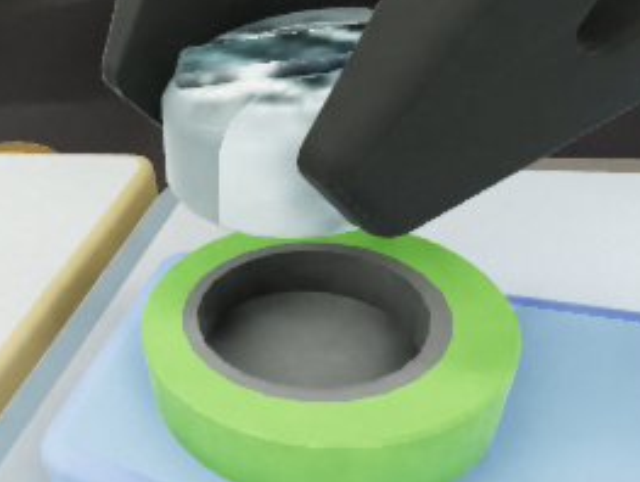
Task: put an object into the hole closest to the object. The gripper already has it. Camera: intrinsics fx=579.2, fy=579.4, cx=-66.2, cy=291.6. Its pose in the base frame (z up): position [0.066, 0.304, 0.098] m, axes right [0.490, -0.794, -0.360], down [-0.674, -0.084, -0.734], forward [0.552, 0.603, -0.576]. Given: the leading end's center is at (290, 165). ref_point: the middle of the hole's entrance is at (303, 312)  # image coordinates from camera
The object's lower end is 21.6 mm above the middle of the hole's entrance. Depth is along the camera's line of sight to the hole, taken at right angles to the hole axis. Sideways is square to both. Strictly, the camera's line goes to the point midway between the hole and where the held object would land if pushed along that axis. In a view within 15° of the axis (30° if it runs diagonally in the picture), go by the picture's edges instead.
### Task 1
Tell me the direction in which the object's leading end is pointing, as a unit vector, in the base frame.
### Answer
[0.05, 0.08, -1.00]
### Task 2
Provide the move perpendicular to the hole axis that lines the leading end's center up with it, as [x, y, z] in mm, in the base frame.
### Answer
[1.2, -1.1, 0.0]
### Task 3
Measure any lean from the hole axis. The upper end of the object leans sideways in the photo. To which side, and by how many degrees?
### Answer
Right, 4.1°
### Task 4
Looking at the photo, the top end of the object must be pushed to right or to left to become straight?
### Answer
left
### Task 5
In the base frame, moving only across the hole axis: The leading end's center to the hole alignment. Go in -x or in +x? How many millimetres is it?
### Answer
+x, 1 mm
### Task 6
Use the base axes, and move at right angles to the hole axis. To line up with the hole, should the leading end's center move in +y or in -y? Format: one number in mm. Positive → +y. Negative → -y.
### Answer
-1
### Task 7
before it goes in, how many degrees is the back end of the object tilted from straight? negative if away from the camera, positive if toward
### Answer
+3.3°
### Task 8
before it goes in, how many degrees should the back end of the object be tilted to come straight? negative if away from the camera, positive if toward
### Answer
-3.3°
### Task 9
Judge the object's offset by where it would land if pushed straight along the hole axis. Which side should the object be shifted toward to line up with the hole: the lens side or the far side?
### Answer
the far side
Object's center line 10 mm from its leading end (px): (299, 71)
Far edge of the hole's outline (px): (303, 250)
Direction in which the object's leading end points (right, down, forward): [0.32, 0.69, 0.65]
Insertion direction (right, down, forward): [0.36, 0.73, 0.58]
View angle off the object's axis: 54.6°
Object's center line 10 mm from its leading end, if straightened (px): (289, 69)
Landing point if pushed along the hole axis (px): (291, 318)
